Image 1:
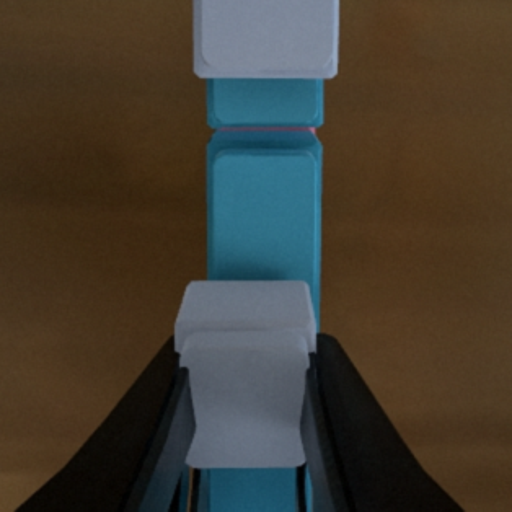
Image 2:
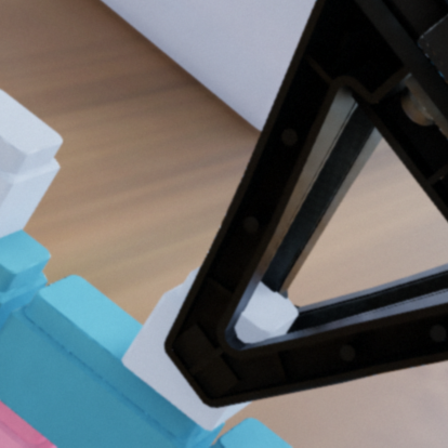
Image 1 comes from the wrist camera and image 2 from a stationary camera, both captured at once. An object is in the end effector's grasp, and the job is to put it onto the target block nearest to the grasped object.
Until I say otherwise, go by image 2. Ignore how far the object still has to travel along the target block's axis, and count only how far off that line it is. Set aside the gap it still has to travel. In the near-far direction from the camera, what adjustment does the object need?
Move it farther from the camera.
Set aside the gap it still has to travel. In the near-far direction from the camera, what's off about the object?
It's too near the camera.
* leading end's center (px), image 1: (248, 337)
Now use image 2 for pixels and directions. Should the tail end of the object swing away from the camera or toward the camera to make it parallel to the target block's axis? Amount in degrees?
away, 1 degree
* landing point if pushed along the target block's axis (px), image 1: (248, 333)
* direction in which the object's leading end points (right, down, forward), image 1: [0.00, -0.12, 0.99]
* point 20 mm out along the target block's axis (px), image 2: (190, 257)
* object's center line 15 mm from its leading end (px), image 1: (245, 386)
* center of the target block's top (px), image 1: (264, 263)
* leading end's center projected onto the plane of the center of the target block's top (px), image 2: (181, 390)
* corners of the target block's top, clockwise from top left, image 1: (211, 153), (318, 153), (315, 369), (212, 370)
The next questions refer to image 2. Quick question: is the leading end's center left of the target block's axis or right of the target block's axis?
right
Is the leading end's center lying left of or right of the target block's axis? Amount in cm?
right, 1.1 cm
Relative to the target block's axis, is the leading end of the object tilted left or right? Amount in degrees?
0 degrees
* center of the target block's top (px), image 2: (134, 344)
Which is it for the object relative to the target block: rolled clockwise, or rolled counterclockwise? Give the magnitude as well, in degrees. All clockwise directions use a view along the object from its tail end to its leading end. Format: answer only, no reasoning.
counterclockwise, 1 degree
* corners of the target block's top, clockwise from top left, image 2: (32, 291), (75, 270), (234, 397), (196, 422)
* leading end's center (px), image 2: (186, 382)
